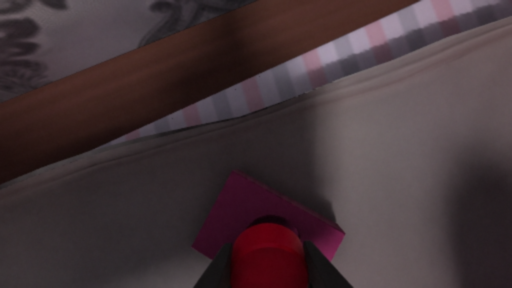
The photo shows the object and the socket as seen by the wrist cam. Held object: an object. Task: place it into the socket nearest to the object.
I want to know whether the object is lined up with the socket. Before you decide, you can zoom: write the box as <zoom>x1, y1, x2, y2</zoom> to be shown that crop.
<zoom>180, 128, 340, 288</zoom>
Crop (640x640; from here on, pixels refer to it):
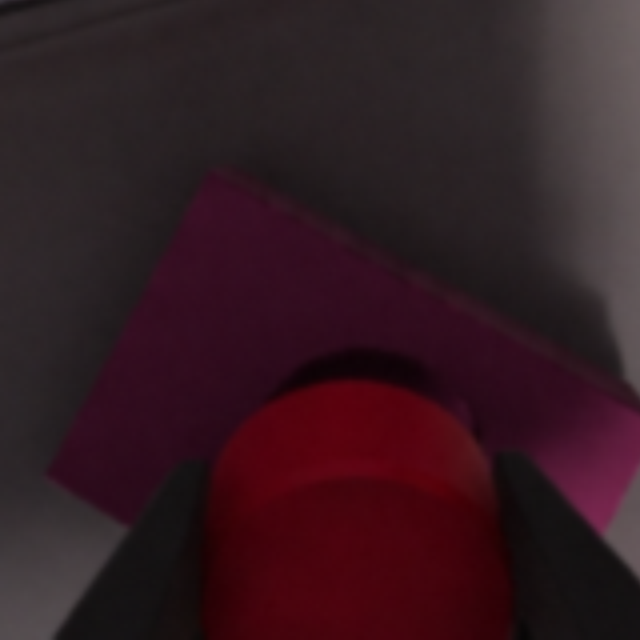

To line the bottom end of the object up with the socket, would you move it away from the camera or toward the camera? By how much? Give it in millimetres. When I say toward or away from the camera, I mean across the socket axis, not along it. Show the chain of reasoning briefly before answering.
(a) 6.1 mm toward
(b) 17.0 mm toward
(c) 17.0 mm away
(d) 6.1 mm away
Leading end at (351, 509), socket at (366, 469)
Gap along the axis ≈ 31.5 mm
Pushed straight in, it lands at (363, 422)
Its miss has a component of 46.4 px toward the camera
Scale that way ≈ 7.56 px/mm
Offset = 46.4 / 7.56 = 6.1 mm
Answer: d

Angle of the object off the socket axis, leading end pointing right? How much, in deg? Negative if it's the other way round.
-7

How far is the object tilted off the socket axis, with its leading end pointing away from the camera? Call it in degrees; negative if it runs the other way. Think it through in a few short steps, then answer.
If it were straight, the object would be seen about 20° from end-on
It's seen about 37° from end-on
Its back end leans 37 - 20 = 17° away from the camera, so its leading end points toward the camera
Answer: -17
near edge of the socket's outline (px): (381, 349)
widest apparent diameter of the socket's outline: 247 px
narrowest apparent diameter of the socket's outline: 235 px
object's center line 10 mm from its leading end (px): (355, 578)
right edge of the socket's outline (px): (486, 489)
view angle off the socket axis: 18°
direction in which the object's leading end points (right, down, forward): [0.01, -0.24, 0.97]
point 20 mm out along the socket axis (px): (359, 527)
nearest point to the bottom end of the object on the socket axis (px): (354, 570)
